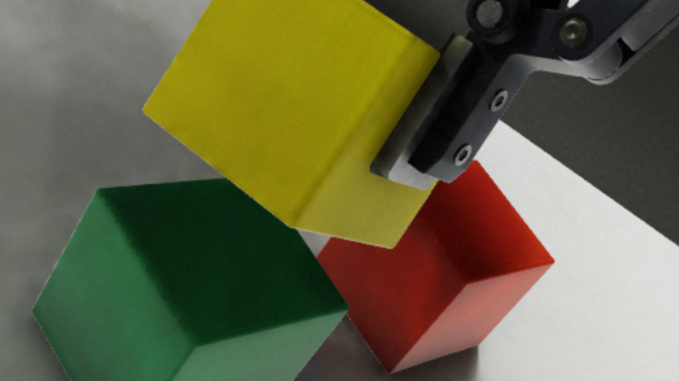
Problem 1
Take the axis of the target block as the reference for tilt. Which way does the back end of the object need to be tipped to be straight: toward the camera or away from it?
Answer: The back end needs to be tipped toward the camera.
